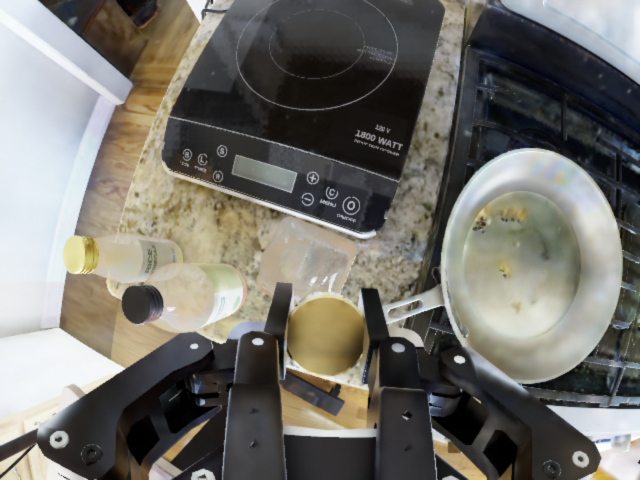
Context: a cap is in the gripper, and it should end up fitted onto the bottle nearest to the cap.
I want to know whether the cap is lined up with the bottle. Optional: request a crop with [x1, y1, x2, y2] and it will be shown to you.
[180, 160, 500, 480]
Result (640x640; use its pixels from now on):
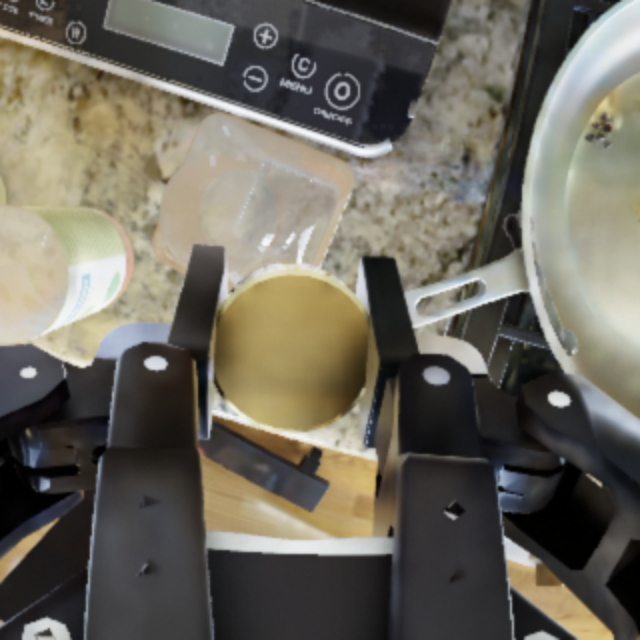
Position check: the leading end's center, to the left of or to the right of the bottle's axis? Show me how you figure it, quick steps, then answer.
Leading end at [290, 337], bottle at [216, 214]
Gap along the axis ≈ 2.4 mm
Pushed straight on, it lands at [290, 334]
Its miss has a component of 74.8 px right
Scale that way ≈ 4.8 px/mm
Offset = 74.8 / 4.8 = 15.6 mm
=> Right
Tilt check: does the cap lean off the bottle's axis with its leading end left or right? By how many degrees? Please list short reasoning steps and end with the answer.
Leading end at [290, 337]
10 mm back along its center line: [291, 346]
If it were straight, that would be at [287, 347]
The difference has a component of 4.2 px right
At about 5.29 px/mm, that's 4.2 / 5.29 = 0.8 mm
Its back end leans asin(0.8 / 10) = 5° that way, so its leading end points left
=> Left, 5°
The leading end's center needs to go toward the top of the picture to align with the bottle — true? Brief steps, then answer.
Leading end at [290, 337], bottle at [216, 214]
Gap along the axis ≈ 2.4 mm
Pushed straight on, it lands at [290, 334]
Its miss has a component of 119.9 px toward the bottom of the picture
Scale that way ≈ 4.78 px/mm
Offset = 119.9 / 4.78 = 25.1 mm
=> Yes
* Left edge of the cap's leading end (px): [214, 336]
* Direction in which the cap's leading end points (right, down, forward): [-0.01, 0.08, 1.00]
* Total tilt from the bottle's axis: 5°
